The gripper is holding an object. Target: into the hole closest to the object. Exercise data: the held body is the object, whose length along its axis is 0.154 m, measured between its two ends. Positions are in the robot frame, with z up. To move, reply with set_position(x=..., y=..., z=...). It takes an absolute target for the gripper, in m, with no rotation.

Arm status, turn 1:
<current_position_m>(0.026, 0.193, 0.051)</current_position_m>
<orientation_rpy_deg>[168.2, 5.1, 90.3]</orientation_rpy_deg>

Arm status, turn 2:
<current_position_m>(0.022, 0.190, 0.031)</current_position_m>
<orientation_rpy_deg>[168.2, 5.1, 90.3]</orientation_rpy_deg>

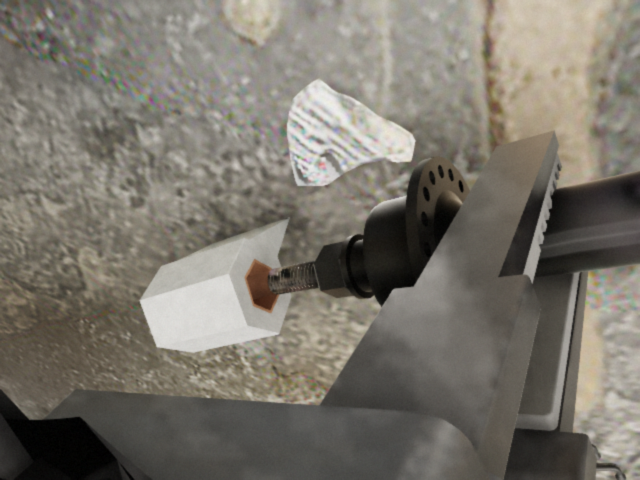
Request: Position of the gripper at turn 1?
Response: (0.026, 0.193, 0.051)

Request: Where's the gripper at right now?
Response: (0.022, 0.190, 0.031)

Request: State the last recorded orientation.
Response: [168.2, 5.1, 90.3]

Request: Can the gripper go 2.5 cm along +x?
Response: set_position(x=0.047, y=0.190, z=0.031)
